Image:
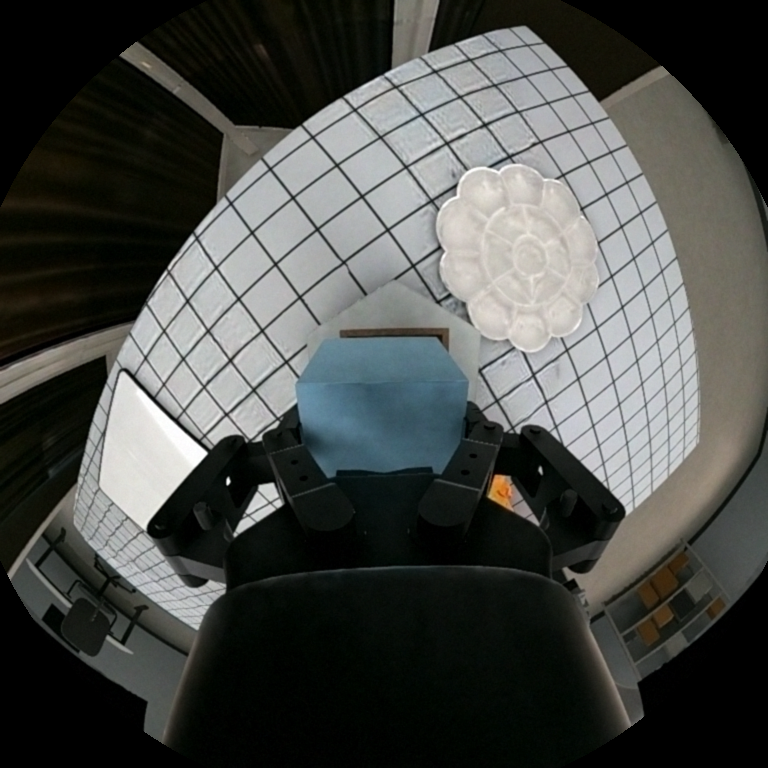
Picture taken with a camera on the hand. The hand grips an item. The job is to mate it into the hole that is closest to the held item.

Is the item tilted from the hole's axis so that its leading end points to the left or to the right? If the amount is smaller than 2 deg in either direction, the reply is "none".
none
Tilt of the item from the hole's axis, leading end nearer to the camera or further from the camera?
nearer
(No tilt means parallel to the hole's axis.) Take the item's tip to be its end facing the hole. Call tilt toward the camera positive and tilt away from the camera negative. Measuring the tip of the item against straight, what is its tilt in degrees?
+4°
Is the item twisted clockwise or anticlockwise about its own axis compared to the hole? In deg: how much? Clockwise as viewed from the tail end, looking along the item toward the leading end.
clockwise, 1 deg
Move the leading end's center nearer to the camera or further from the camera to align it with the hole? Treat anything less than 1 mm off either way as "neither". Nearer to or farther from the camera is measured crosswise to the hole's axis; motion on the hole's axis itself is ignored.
further
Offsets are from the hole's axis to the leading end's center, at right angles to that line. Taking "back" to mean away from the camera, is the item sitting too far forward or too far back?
too far forward
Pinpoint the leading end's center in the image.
[381, 388]
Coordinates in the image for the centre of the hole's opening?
[395, 380]
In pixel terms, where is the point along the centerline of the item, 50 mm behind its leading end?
[382, 429]
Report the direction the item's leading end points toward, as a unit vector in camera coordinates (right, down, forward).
[-0.03, -0.40, 0.91]
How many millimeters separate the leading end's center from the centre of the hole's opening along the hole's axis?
37 mm
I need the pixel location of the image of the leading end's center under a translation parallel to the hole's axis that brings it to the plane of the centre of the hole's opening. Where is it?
[381, 372]
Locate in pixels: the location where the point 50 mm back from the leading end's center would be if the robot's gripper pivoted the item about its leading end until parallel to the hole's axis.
[381, 423]
